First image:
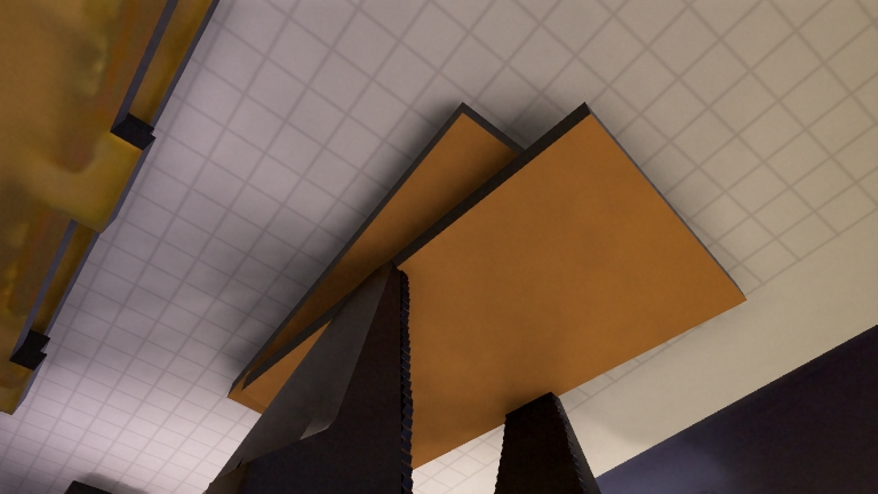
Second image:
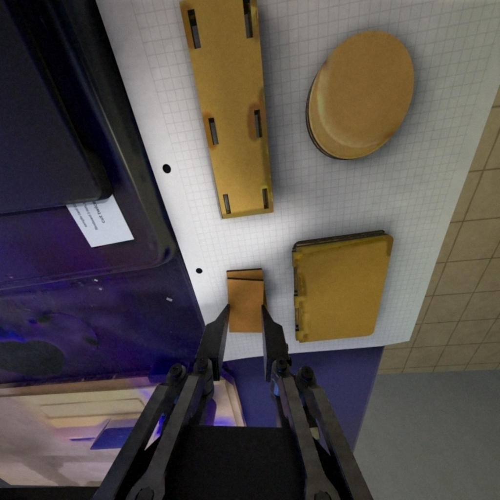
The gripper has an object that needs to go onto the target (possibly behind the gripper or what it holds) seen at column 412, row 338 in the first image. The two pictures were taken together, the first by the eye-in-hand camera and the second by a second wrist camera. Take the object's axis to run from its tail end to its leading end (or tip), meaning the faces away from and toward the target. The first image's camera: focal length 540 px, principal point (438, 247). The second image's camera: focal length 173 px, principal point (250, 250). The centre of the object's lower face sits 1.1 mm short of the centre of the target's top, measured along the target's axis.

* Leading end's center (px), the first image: (463, 331)
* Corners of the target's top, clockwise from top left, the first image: (468, 106), (666, 266), (380, 471), (212, 395)
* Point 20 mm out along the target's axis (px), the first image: (399, 469)
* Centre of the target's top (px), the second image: (249, 299)
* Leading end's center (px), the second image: (246, 306)
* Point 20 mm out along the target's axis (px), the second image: (249, 315)
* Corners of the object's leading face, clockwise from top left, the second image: (227, 277), (265, 278), (261, 330), (229, 329)
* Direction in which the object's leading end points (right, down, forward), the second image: [0.01, -0.41, 0.91]
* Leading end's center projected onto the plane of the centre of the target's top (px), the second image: (246, 305)
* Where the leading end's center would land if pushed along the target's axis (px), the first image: (463, 325)
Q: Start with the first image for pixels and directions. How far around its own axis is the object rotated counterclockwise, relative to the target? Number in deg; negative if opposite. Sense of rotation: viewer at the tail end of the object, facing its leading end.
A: -8.3
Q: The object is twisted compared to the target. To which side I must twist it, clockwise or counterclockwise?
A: Counterclockwise
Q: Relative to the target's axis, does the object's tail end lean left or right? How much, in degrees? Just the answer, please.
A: Right, 0.4°
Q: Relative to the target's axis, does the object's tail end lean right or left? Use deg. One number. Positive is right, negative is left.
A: 0.4
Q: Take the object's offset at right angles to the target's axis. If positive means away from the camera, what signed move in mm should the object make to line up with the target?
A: +3 mm
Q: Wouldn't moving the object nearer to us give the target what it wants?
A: No
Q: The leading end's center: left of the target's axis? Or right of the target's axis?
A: Right
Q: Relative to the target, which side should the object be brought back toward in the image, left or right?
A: Left
